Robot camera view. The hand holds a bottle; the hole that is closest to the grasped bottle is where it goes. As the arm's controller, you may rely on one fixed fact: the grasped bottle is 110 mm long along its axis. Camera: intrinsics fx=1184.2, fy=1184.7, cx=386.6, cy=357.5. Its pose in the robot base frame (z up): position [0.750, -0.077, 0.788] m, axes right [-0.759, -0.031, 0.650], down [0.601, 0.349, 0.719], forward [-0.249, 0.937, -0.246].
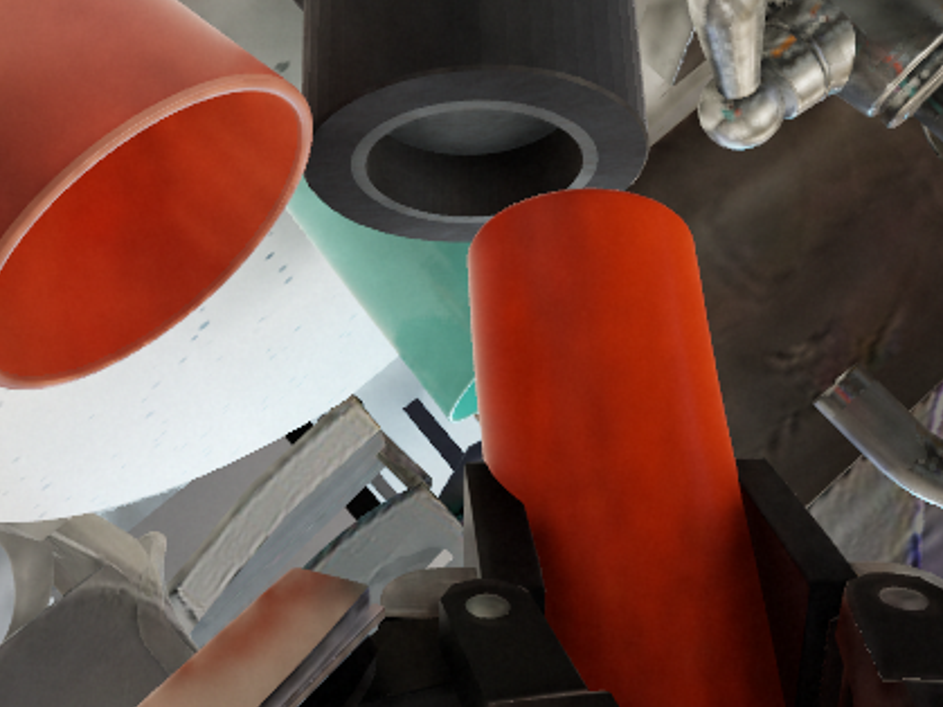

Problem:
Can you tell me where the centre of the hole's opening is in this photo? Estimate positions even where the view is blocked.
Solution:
(473, 167)
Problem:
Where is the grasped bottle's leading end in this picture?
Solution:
(578, 249)
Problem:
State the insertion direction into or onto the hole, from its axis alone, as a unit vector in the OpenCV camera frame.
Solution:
[-0.01, -0.94, 0.35]
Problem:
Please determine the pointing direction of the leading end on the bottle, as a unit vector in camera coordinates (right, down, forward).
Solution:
[0.01, -0.88, 0.47]
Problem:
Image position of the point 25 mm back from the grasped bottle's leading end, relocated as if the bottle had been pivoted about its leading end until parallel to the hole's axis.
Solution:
(589, 403)
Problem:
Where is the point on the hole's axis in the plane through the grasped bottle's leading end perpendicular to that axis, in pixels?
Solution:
(477, 272)
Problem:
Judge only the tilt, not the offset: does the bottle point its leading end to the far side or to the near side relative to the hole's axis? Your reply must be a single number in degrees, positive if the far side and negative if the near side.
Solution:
8
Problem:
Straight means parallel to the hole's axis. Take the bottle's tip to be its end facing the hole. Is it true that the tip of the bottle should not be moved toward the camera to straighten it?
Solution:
No
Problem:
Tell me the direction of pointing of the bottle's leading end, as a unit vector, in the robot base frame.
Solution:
[-0.66, 0.13, -0.74]
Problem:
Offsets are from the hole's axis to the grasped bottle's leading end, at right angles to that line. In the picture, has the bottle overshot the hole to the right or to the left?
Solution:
It has overshot to the right.
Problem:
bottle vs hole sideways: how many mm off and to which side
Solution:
15.9 mm, right
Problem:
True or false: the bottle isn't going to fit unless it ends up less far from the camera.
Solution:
False
